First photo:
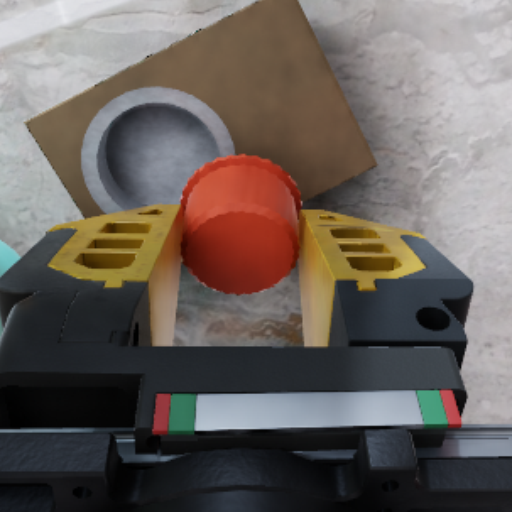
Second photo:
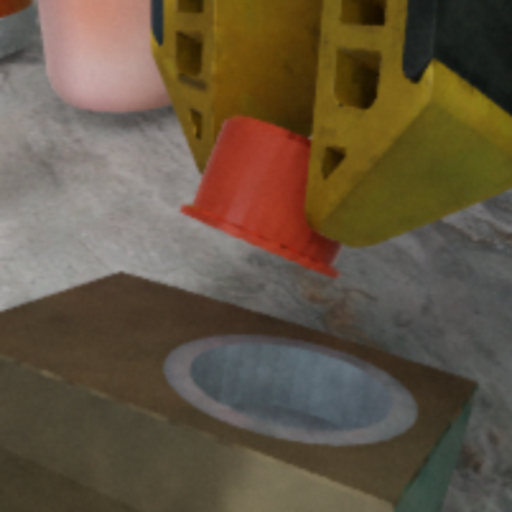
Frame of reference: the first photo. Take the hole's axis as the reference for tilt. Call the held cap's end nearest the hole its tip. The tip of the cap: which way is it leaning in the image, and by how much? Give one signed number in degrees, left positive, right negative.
5°
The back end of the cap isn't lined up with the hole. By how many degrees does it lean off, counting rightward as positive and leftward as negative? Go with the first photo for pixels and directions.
+5°
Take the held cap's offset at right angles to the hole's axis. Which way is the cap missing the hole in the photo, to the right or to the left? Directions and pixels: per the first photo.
It's missing it to the right.
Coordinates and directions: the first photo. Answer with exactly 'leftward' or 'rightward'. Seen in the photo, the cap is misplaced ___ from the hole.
rightward
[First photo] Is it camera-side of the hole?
No.
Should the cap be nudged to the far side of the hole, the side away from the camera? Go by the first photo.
No
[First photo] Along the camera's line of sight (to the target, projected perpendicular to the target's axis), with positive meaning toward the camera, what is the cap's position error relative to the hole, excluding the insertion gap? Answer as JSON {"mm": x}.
{"mm": -0.8}
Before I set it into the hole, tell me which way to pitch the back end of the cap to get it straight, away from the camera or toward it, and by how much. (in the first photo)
Toward the camera by 18°
